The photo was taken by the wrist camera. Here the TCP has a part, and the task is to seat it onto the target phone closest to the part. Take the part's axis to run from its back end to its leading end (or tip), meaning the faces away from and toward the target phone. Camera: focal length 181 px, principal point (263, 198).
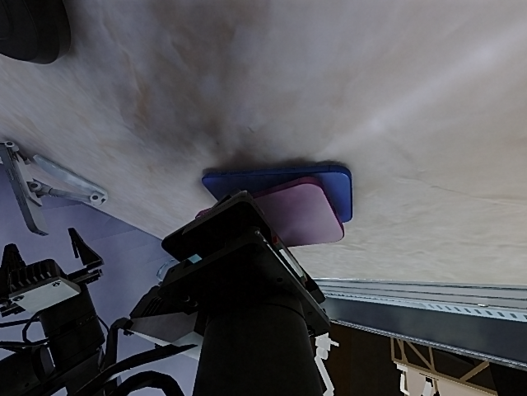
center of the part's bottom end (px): (261, 221)
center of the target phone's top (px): (270, 200)
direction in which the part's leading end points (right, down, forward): [0.27, -0.65, 0.71]
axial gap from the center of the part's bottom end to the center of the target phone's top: 18.1 mm
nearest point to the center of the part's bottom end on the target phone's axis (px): (265, 215)
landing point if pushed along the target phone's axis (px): (266, 207)

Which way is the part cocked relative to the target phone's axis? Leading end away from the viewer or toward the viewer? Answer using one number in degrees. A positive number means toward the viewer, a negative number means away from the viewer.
-13

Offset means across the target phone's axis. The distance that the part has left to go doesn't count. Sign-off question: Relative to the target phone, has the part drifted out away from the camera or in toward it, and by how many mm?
Out away from the camera, 16.7 mm

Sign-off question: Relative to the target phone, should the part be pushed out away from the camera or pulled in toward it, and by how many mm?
In toward the camera, 16.7 mm

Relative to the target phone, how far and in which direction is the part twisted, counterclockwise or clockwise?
It's twisted 15° counterclockwise.
